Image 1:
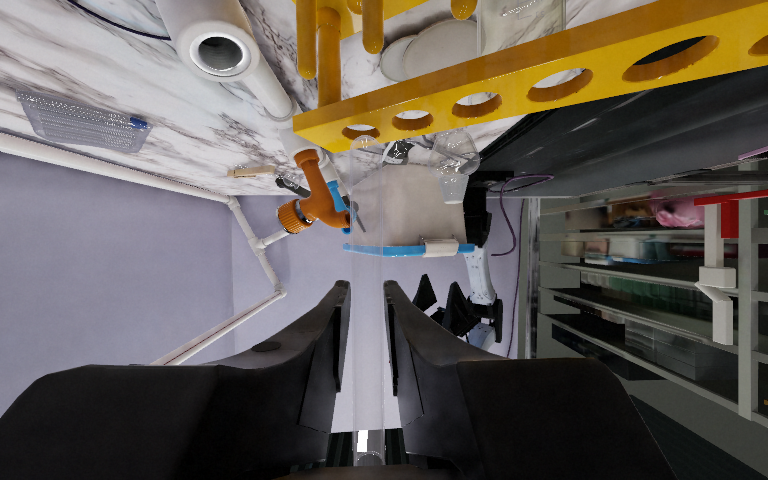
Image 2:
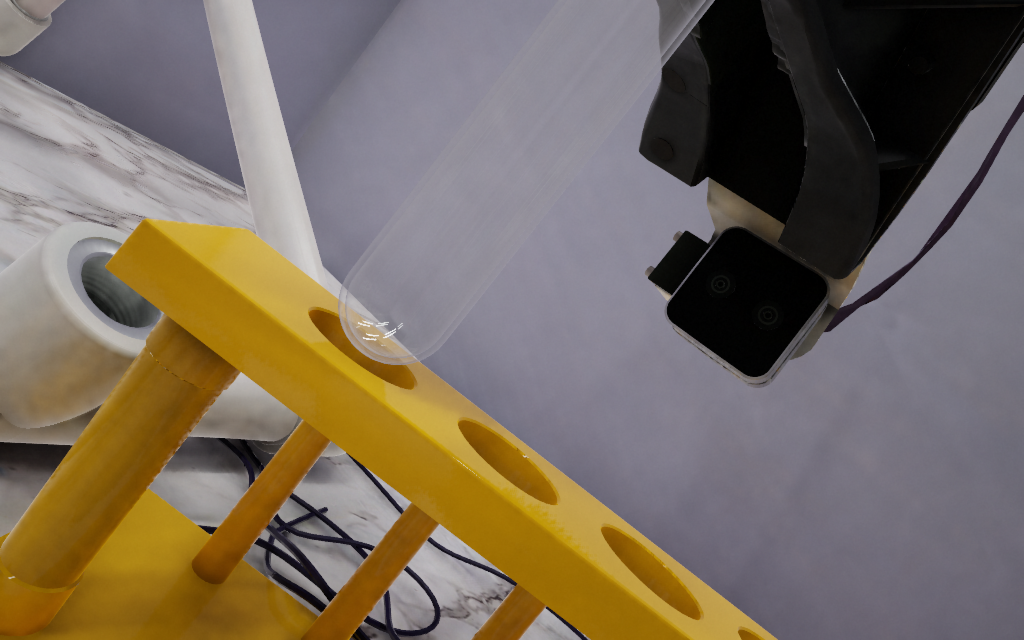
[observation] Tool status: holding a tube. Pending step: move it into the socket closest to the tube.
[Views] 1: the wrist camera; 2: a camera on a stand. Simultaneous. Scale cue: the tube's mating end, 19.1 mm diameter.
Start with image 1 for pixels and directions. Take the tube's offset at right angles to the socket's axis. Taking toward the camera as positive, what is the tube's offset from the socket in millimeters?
-3.3 mm

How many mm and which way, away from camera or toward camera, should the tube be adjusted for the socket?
3.3 mm toward the camera.

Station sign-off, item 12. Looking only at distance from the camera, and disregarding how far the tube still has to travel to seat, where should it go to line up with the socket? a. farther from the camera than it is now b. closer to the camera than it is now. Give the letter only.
b

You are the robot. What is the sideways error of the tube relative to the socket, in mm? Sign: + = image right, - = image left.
+2.8 mm

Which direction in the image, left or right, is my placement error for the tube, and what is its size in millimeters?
Right, 2.8 mm

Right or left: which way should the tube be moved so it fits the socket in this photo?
left
